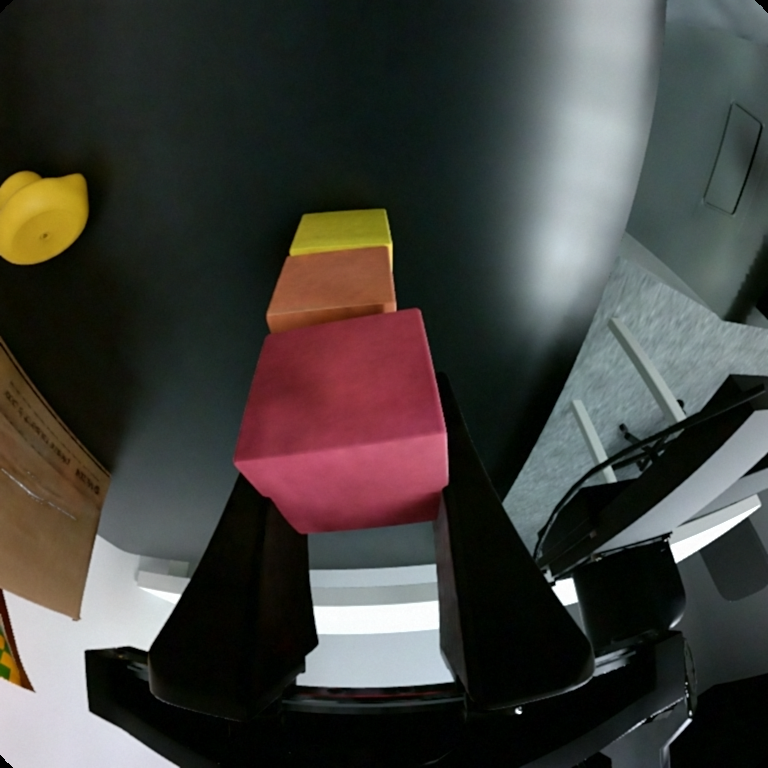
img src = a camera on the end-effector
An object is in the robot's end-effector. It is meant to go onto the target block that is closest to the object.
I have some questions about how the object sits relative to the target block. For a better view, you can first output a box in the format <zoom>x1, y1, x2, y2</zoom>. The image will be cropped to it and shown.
<zoom>180, 200, 570, 590</zoom>
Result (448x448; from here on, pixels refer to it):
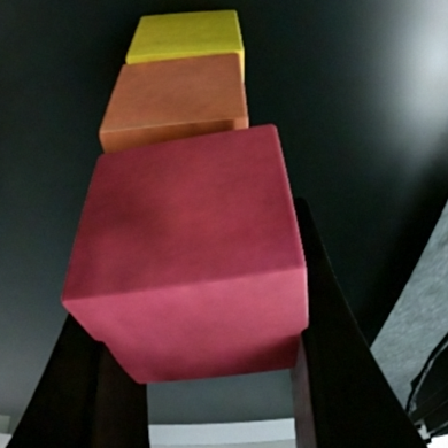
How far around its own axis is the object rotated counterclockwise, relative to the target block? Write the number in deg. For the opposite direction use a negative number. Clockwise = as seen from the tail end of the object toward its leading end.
6
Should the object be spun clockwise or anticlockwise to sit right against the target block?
clockwise
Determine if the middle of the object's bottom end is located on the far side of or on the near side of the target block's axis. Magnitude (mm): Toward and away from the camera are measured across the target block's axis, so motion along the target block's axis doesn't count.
Near side, 5.5 mm
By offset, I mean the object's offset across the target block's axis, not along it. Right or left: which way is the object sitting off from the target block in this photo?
right
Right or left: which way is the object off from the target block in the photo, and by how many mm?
Right, 4.8 mm
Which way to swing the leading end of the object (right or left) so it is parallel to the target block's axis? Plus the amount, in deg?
0°
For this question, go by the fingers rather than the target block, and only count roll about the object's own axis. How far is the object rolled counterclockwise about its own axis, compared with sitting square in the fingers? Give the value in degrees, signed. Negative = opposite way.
6
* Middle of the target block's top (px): [181, 182]
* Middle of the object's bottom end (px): [201, 198]
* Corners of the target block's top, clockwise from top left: [95, 133], [248, 116], [254, 223], [131, 233]
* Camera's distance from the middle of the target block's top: 10.6 cm
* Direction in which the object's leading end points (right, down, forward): [-0.05, -0.72, 0.69]
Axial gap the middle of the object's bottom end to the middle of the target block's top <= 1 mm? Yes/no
No
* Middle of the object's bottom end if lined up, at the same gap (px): [180, 214]
